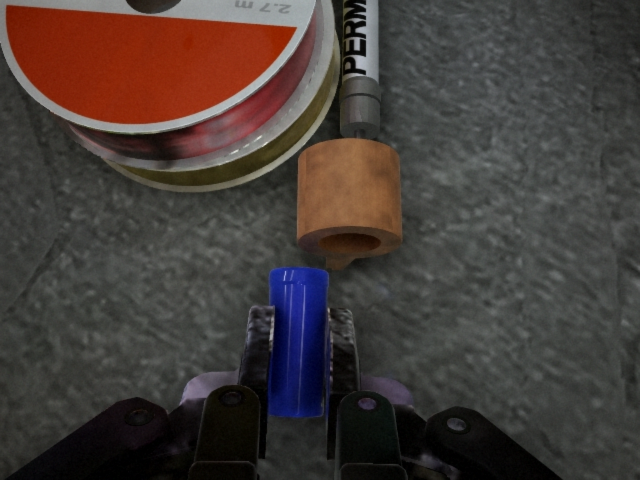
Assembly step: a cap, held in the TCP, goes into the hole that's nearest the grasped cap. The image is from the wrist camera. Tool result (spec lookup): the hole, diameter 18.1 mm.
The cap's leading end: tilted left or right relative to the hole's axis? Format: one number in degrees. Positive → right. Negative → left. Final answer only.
1
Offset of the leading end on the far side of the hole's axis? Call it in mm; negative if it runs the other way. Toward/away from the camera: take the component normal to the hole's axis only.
4.1
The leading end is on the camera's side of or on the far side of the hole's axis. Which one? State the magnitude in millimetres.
4.1 mm to the far side
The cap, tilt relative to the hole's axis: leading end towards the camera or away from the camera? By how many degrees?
7° towards
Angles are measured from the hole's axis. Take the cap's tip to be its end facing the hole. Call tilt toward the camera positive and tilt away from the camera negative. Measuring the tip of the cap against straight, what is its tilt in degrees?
+7°
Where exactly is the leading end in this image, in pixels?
(299, 271)
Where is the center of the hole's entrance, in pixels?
(349, 243)
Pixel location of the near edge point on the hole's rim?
(350, 233)
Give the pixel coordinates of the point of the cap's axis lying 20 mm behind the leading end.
(297, 341)
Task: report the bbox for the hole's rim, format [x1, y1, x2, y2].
[317, 233, 381, 252]
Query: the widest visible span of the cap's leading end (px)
60
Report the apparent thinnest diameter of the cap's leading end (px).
9
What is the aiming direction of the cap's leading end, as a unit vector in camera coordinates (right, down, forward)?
[0.02, -0.98, 0.20]
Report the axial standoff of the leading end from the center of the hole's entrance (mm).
7.1
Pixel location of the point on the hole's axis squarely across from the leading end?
(349, 267)
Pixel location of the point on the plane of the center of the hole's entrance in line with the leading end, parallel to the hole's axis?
(299, 247)
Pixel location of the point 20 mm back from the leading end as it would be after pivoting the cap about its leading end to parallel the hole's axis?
(298, 340)
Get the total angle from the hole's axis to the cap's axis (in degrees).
7
